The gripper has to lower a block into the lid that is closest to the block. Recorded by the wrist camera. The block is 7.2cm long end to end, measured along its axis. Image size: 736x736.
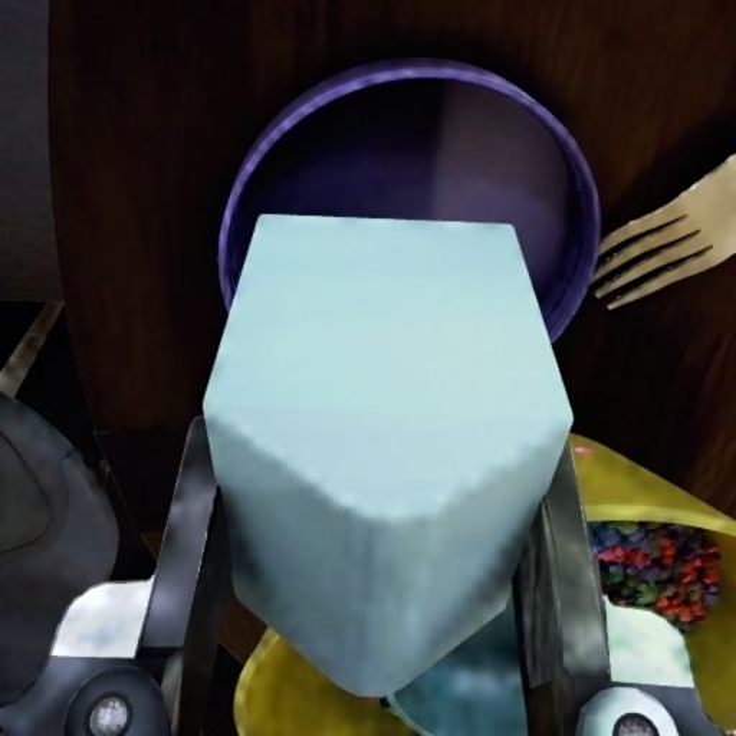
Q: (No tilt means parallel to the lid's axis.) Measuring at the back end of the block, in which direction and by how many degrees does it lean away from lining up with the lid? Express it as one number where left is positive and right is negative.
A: +7°

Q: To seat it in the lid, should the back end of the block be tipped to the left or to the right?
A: right

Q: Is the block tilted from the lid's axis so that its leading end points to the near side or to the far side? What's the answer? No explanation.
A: near side

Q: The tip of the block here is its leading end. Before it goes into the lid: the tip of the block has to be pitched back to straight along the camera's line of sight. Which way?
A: Away from the lens

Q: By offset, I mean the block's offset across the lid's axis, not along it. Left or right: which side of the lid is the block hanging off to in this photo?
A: left

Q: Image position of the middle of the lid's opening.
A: x=411, y=273

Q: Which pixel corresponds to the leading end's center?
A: x=379, y=320

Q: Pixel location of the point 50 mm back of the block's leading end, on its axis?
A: x=376, y=501

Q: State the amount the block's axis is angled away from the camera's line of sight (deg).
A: 37 degrees

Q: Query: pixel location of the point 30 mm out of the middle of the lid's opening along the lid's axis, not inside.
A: x=431, y=343

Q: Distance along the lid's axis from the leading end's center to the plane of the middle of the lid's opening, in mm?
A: 19 mm

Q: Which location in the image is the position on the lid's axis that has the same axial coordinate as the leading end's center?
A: x=423, y=315

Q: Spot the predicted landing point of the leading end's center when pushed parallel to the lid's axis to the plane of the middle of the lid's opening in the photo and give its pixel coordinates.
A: x=371, y=277

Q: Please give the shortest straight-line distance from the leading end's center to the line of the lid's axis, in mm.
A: 10 mm
